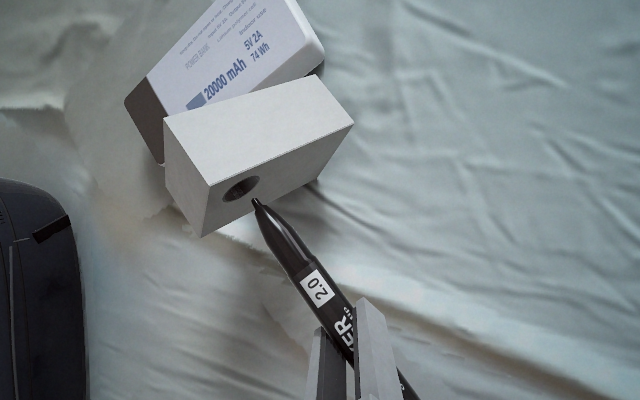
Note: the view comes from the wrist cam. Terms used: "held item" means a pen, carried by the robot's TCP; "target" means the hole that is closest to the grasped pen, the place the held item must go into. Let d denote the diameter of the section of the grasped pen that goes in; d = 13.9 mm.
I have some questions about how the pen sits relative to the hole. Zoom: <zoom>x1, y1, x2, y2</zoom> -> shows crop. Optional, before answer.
<zoom>210, 160, 360, 310</zoom>
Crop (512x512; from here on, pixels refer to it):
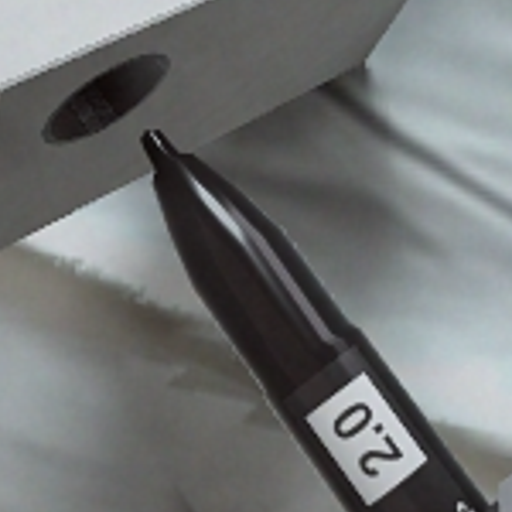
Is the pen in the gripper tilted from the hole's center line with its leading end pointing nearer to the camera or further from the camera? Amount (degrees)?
nearer, 0.2 degrees
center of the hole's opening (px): (107, 99)
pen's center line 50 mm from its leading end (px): (369, 441)
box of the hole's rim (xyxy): [49, 58, 163, 140]
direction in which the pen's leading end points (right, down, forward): [-0.60, -0.78, 0.18]
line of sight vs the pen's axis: 72.8 degrees
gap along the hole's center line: 0.006 m
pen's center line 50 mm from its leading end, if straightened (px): (365, 444)
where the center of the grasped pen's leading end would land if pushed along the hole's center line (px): (118, 92)
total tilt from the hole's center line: 0.7 degrees
